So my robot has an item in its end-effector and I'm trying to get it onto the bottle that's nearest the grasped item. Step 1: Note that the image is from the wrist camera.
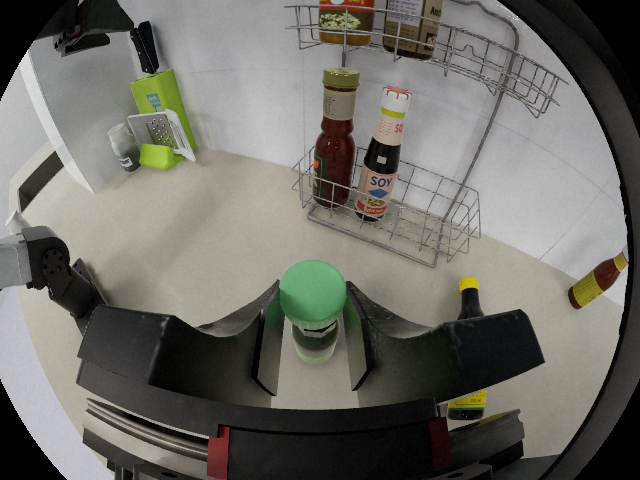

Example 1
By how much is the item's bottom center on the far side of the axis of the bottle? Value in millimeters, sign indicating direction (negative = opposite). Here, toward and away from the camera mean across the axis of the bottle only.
-2.0
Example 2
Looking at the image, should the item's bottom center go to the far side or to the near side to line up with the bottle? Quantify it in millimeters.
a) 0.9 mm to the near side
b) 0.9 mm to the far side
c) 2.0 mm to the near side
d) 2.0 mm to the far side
d
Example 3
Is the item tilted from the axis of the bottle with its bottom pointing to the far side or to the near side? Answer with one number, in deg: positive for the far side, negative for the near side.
2
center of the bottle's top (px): (315, 311)
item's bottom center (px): (312, 300)
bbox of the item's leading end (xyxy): [281, 272, 343, 330]
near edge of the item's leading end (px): (312, 330)
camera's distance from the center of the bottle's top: 16.7 cm
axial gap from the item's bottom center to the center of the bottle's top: 25.5 mm
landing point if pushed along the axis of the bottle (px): (312, 314)
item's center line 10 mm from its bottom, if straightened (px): (312, 293)
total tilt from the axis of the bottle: 2°
